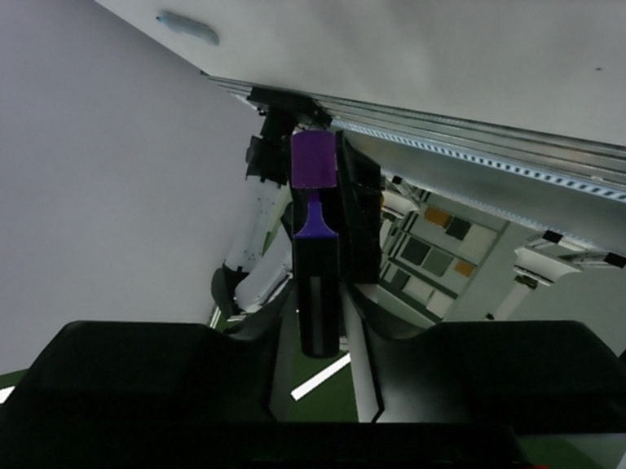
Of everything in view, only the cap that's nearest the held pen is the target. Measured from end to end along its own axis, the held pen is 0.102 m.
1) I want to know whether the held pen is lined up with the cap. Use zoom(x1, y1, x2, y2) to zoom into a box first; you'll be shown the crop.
zoom(270, 140, 370, 240)
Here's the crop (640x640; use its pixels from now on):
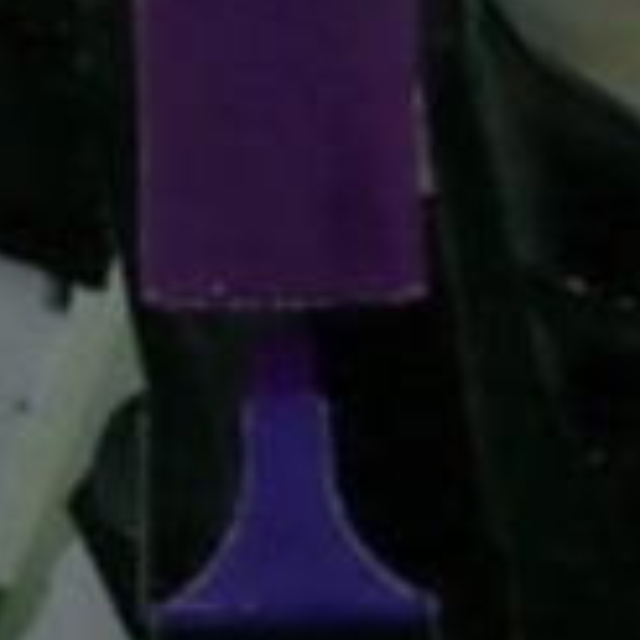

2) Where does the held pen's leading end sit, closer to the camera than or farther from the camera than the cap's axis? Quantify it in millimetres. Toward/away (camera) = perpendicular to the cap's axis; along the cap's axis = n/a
Can't tell exactly from this view: somewhere between 7 mm closer and 11 mm farther. A closer look or another angle would help.

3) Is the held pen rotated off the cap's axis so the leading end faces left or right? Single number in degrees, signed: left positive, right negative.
1.0

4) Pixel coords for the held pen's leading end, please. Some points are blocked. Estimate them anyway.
(283, 330)

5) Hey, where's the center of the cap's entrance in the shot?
(283, 296)

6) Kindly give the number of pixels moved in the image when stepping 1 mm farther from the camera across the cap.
1.2

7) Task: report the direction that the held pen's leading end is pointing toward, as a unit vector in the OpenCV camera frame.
[-0.04, -1.00, -0.03]

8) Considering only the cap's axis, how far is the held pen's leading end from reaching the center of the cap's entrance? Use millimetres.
3 mm

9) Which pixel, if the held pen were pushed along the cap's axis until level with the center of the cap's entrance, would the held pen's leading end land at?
(283, 296)

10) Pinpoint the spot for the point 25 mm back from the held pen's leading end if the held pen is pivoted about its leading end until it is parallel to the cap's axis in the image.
(289, 590)
